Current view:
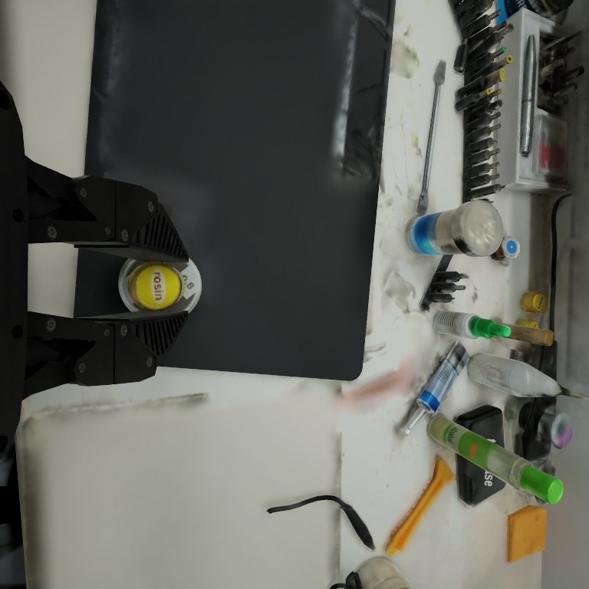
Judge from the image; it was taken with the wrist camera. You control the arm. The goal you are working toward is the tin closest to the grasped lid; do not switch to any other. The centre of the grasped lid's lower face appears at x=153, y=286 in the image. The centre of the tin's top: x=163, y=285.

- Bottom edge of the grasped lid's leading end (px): x=154, y=310
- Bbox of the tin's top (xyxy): [142, 266, 183, 304]
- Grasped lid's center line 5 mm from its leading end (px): x=156, y=286
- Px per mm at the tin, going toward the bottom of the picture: 1.4
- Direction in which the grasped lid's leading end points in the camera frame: [-0.64, -0.01, 0.77]
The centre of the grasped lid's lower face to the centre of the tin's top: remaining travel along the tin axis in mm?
Can't tell exactly from nearly end-on: roughly 15 to 41 mm. A look from the side would settle it.
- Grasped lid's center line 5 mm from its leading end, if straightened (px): x=153, y=286
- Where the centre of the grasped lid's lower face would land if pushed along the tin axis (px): x=154, y=285
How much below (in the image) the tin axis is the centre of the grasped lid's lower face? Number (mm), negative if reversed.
0
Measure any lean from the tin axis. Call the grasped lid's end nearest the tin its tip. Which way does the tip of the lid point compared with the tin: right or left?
Left
